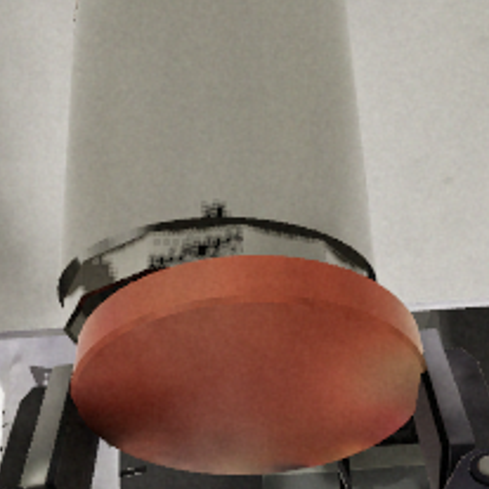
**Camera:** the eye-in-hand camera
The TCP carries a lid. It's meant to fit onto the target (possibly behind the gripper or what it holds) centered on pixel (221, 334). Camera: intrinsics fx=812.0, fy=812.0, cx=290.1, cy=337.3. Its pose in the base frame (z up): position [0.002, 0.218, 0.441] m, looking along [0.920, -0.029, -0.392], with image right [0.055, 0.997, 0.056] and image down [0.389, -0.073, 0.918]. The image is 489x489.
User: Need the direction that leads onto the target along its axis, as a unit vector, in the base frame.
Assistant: [0.00, 0.00, -1.00]
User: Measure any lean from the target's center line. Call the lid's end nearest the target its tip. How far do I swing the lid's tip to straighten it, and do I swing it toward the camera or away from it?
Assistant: 10°, toward the camera
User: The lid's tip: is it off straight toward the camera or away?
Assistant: Away, by 10°.
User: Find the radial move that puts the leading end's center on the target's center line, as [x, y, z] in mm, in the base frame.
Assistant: [-0.4, -6.4, 0.0]
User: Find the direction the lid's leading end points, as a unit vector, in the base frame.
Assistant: [0.18, -0.01, -0.98]
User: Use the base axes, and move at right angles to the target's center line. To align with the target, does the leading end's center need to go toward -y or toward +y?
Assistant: -y
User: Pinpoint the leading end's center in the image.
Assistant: (250, 362)
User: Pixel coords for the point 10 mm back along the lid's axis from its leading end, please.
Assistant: (252, 401)
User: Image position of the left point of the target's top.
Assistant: (67, 339)
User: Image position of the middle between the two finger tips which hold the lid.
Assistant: (252, 349)
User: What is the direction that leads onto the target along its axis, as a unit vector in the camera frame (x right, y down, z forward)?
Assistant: [-0.06, -0.92, 0.39]
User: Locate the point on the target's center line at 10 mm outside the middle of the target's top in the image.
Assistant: (222, 375)
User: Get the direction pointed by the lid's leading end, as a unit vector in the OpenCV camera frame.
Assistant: [-0.06, -0.83, 0.55]
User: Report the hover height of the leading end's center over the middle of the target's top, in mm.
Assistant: 7.2
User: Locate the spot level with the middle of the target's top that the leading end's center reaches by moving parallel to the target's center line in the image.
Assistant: (249, 333)
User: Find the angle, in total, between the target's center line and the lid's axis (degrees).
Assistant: 10
